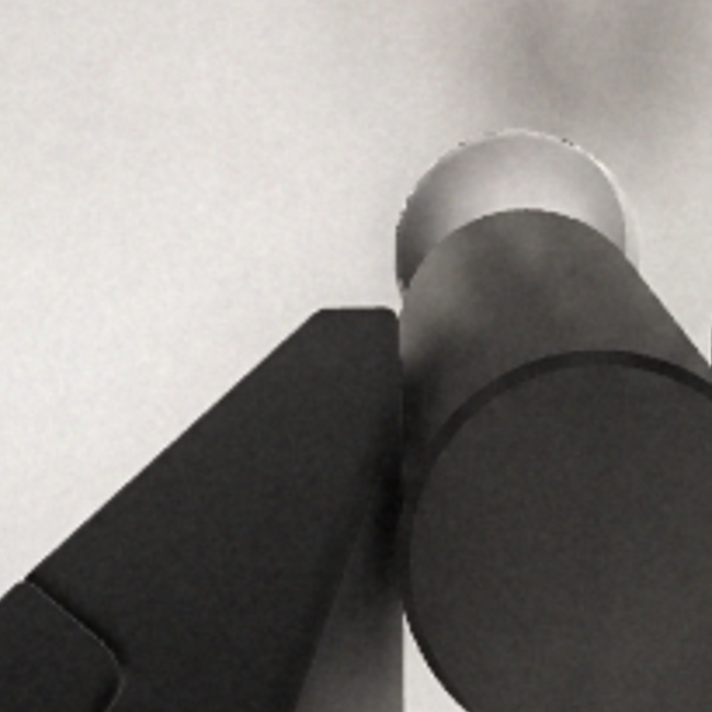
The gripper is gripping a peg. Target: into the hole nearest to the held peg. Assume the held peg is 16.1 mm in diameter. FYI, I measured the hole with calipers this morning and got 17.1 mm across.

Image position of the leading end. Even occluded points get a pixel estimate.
(525, 337)
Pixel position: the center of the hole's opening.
(517, 253)
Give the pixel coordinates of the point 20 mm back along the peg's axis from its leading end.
(548, 404)
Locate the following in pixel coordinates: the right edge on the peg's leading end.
(654, 337)
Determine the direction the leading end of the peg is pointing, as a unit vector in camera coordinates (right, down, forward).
[-0.01, 0.06, 1.00]
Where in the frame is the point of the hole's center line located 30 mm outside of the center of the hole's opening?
(554, 323)
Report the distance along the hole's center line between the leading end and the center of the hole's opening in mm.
Can't tell exactly from nearly end-on: roughly 12 to 28 mm. A side view would settle it.
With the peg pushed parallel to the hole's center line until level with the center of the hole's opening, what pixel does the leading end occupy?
(508, 296)
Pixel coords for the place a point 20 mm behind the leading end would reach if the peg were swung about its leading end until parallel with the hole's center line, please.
(553, 401)
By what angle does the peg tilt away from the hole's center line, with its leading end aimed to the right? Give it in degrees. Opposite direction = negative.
0.8
